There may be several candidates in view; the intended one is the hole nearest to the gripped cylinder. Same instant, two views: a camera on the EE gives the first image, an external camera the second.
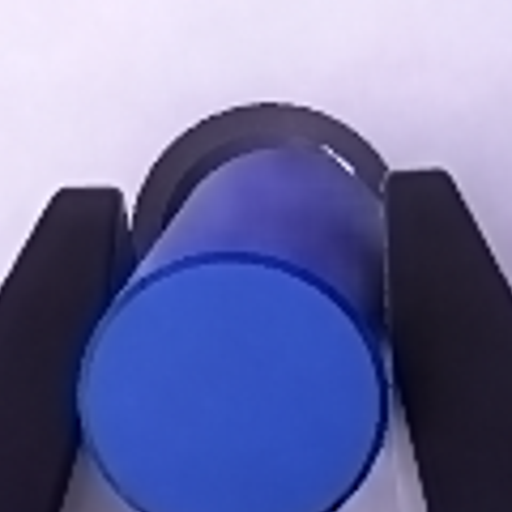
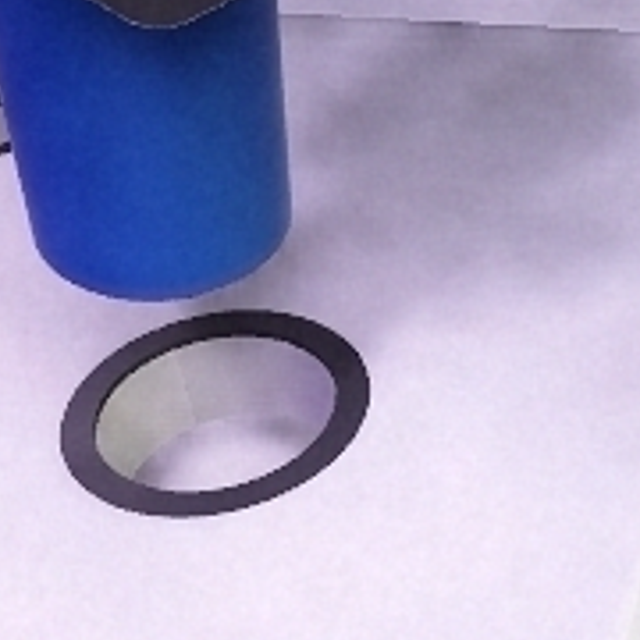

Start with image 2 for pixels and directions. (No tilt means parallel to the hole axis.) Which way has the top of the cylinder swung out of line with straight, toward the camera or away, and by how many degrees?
Toward the camera, 7°
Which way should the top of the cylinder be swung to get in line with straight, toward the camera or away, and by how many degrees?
Away from the camera, 7°
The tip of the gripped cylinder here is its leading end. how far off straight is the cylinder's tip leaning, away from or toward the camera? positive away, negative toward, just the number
+7°
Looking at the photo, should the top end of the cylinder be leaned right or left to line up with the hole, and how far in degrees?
Left, 5°
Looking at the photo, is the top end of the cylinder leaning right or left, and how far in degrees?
Right, 5°
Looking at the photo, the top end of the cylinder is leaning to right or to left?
right
